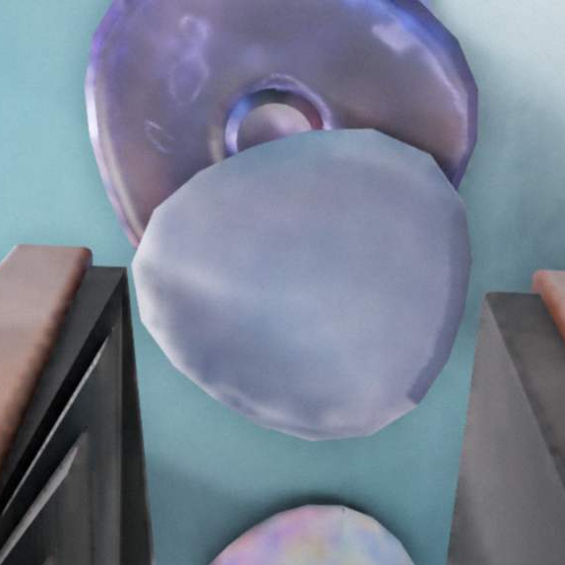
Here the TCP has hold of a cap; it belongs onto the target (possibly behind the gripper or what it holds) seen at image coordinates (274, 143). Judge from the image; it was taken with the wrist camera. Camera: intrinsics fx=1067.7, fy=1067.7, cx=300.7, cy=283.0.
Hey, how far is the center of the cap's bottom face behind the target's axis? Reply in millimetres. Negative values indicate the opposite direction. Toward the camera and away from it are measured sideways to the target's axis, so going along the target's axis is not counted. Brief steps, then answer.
Leading end at [310, 283], target at [274, 143]
Gap along the axis ≈ 1.9 mm
Pushed straight on, it lands at [309, 270]
Its miss has a component of 128.4 px away from the viewer
Scale that way ≈ 15.62 px/mm
Offset = 128.4 / 15.62 = 8.2 mm
Answer: 8.2

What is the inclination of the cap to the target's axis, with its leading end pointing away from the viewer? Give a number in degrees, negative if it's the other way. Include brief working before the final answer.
If it were straight, the cap would be seen about 24° from end-on
It's seen about 22° from end-on
Its rear end leans 24 - 22 = 2° toward the viewer, so its leading end points away from the viewer
Answer: 2
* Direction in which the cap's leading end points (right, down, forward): [-0.02, -0.38, 0.93]
